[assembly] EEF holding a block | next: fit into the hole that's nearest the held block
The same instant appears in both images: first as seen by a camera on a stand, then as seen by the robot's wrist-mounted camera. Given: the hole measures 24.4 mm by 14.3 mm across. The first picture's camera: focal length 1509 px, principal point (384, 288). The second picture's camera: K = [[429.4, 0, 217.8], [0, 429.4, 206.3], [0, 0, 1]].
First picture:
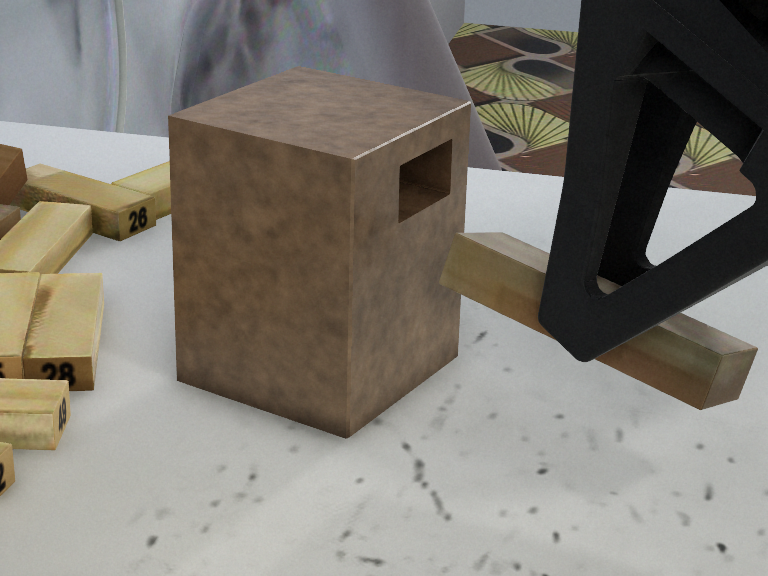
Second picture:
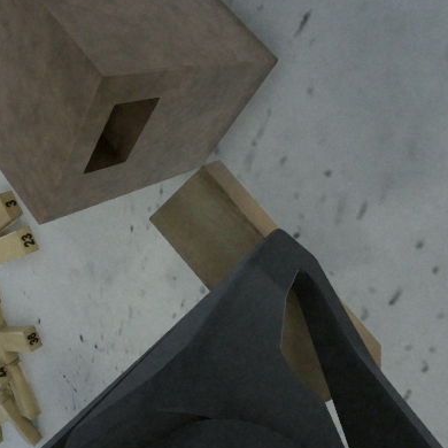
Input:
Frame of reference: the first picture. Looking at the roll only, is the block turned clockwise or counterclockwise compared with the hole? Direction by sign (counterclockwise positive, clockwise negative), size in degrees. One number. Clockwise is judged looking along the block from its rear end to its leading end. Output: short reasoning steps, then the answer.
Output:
Across its leading end, its midline runs from (461, 281) to (479, 231)
Matched to the hole, that would run from (466, 280) to (474, 232)
So it's rolled about 17° clockwise
Answer: -17

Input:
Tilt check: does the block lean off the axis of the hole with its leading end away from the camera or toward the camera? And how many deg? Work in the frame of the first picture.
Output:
away, 2°

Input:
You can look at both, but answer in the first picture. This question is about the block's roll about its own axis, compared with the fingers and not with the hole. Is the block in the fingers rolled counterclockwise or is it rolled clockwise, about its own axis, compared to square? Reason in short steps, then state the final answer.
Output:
Across its leading end, its midline runs from (461, 281) to (479, 231)
Square in the fingers, that would run from (463, 281) to (477, 231)
So it's rolled about 6° clockwise
Answer: clockwise
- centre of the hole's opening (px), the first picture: (425, 180)
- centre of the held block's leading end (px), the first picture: (470, 256)
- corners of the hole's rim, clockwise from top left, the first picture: (399, 165), (452, 138), (450, 194), (397, 224)
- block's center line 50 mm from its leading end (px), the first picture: (660, 344)
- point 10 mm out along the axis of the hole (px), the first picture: (462, 189)
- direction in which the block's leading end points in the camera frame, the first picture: [-0.78, -0.39, 0.49]
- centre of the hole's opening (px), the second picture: (120, 136)
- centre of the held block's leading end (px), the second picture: (183, 188)
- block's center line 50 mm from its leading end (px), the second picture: (304, 329)
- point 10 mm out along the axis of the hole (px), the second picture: (144, 166)
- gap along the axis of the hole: 16.5 mm
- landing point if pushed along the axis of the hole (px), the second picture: (148, 145)
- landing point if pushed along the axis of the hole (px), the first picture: (409, 240)

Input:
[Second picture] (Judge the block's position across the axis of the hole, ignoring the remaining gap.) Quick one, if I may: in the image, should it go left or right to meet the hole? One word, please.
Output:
left

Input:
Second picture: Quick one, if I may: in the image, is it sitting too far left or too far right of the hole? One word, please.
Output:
right

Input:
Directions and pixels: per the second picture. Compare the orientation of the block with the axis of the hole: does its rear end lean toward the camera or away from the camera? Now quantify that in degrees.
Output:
away, 9°

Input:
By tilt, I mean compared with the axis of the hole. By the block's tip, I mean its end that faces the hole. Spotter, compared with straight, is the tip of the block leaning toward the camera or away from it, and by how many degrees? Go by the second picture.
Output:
Toward the camera, 9°
